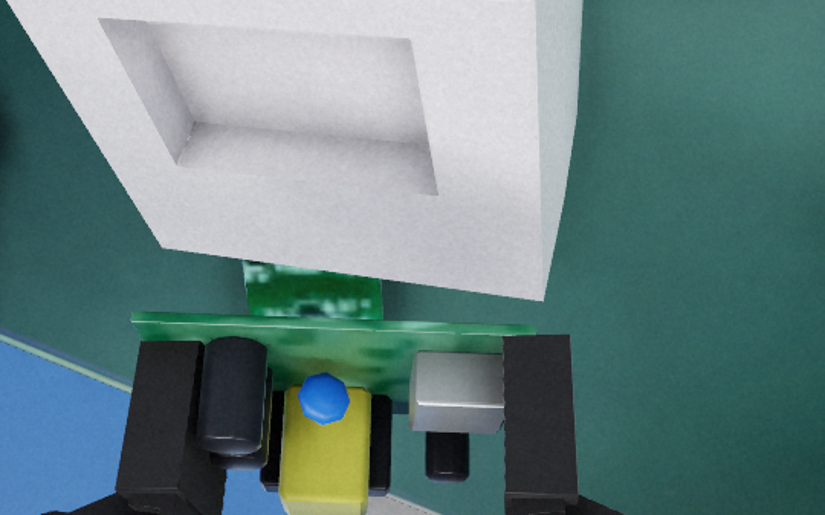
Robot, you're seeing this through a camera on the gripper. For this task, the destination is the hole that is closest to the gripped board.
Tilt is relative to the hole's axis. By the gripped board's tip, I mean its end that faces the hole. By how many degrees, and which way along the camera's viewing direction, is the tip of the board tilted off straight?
2° toward the camera

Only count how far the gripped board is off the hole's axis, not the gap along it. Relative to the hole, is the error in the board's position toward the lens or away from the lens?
Toward the lens

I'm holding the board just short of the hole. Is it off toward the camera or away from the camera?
It's off toward the camera.

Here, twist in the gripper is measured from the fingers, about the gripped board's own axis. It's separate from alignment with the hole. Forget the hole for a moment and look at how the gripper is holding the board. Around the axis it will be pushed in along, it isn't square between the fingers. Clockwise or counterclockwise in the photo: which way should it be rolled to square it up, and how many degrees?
counterclockwise, 9 degrees

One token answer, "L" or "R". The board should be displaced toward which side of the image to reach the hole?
L

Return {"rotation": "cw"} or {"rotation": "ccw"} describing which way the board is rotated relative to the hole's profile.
{"rotation": "cw"}

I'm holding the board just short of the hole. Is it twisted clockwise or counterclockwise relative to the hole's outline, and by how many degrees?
Clockwise, 11 degrees.

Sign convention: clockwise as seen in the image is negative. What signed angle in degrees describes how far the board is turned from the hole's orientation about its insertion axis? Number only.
-11

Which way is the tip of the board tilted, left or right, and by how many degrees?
Left, 13 degrees

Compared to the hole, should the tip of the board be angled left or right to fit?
Right.
